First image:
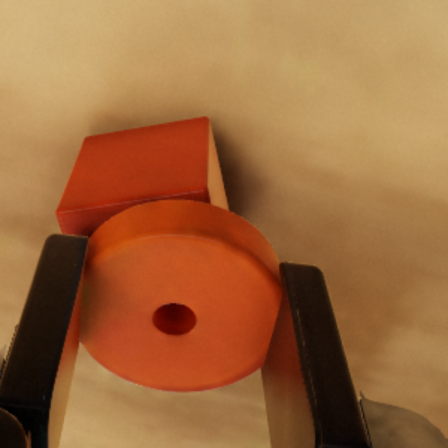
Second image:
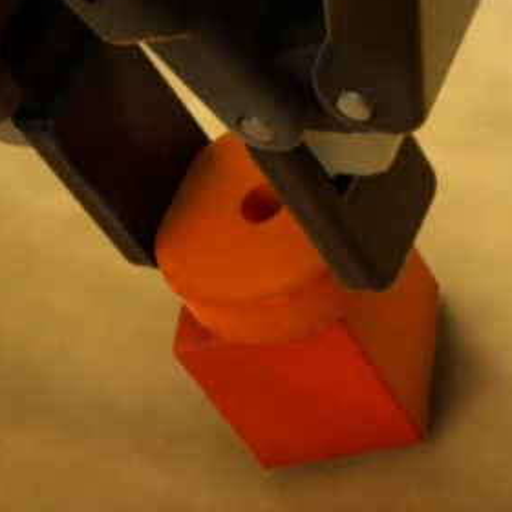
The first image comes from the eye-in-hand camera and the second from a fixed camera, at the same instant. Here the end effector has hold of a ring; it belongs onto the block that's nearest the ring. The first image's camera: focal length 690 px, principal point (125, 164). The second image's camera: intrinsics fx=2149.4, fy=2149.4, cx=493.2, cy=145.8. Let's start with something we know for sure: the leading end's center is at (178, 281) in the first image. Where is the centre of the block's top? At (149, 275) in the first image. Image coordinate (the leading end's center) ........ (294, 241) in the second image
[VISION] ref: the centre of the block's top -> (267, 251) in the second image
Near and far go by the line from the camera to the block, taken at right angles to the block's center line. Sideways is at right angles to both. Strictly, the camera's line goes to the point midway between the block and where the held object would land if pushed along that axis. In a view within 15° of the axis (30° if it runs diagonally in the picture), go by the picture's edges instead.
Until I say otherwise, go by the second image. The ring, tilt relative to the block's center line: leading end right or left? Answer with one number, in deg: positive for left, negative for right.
-3
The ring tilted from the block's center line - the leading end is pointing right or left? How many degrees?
3° right
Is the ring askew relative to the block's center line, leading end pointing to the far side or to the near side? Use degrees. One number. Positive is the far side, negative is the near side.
4
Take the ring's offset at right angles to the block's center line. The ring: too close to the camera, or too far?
Too close
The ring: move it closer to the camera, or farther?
Farther
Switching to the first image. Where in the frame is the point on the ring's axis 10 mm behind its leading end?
(177, 320)
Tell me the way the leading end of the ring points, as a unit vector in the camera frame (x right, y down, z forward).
[0.09, -0.52, 0.85]
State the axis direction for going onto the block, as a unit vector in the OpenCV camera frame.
[0.11, -0.45, 0.89]
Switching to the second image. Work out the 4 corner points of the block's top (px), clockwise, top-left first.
(200, 189), (363, 153), (341, 318), (167, 353)
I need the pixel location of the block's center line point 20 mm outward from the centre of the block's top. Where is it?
(210, 165)
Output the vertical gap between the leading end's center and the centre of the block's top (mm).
2
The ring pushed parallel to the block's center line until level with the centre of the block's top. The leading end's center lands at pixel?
(299, 248)
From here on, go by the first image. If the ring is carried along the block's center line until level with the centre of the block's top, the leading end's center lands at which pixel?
(178, 275)
